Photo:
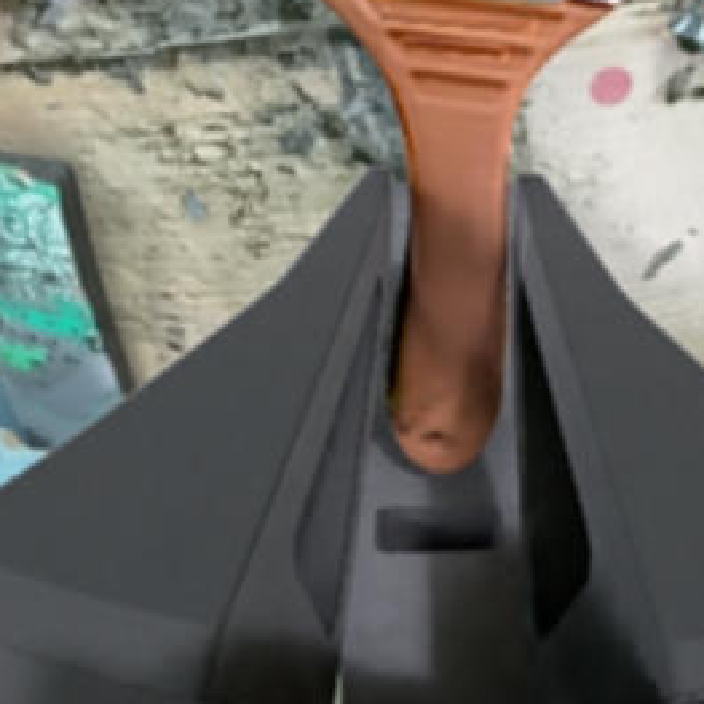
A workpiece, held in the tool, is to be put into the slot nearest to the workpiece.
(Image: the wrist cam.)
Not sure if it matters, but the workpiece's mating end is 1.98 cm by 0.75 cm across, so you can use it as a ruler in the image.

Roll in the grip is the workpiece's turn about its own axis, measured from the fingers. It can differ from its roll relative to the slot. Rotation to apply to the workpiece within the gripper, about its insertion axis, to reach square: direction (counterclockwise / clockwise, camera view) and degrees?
counterclockwise, 6°

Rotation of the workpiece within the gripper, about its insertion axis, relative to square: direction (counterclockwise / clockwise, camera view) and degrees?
clockwise, 6°

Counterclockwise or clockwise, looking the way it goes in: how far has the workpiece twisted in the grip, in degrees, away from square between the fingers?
clockwise, 6 degrees

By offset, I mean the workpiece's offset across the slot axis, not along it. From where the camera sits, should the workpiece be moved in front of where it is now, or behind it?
in front

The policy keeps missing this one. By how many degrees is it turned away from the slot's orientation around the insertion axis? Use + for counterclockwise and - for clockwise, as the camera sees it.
-11°

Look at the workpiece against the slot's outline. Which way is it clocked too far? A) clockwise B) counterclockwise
A

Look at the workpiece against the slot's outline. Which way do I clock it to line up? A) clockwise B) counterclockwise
B
